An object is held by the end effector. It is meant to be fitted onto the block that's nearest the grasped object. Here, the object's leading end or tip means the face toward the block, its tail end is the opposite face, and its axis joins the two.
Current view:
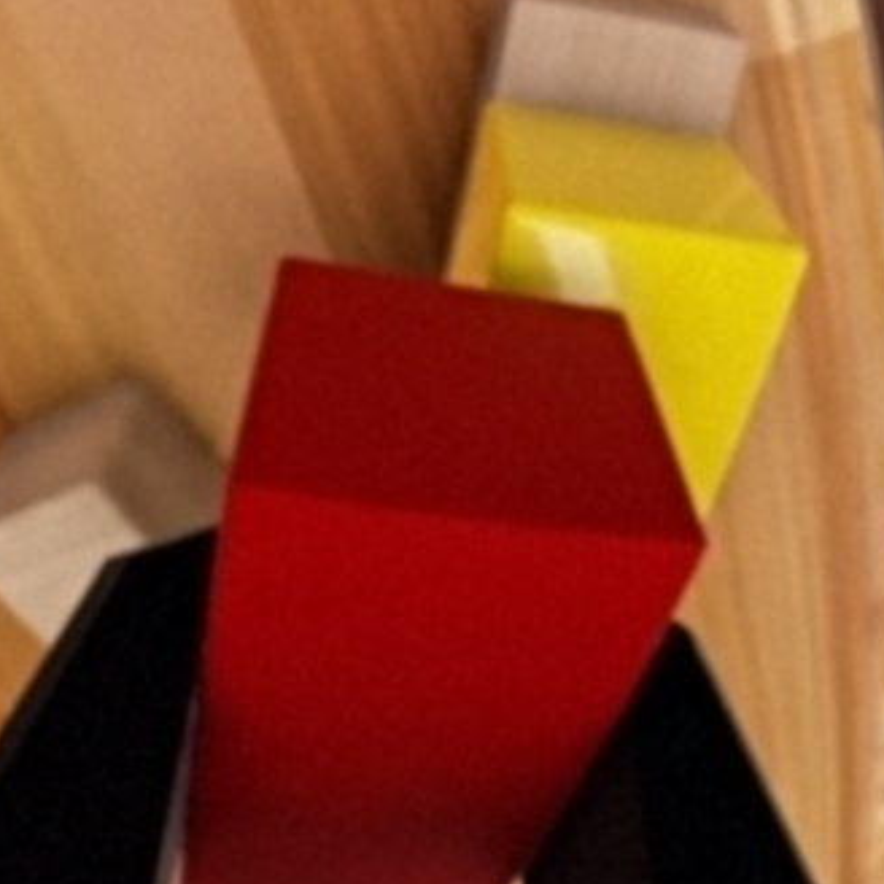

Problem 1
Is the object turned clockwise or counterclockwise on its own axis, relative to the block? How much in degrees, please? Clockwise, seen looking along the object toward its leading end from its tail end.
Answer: clockwise, 1°

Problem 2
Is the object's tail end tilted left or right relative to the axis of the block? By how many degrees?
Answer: right, 1°

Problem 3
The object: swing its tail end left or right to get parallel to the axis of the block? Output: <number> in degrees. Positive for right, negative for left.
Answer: -1

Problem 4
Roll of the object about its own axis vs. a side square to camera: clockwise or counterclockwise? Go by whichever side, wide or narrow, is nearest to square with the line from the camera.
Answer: clockwise

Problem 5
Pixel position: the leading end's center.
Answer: [388, 548]

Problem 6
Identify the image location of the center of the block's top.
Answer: [581, 495]

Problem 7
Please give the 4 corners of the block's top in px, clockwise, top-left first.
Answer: [504, 202], [816, 251], [628, 689], [386, 668]

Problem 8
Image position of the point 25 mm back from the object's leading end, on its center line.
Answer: [384, 759]

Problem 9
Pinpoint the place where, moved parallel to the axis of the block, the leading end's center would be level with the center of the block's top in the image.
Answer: [391, 496]
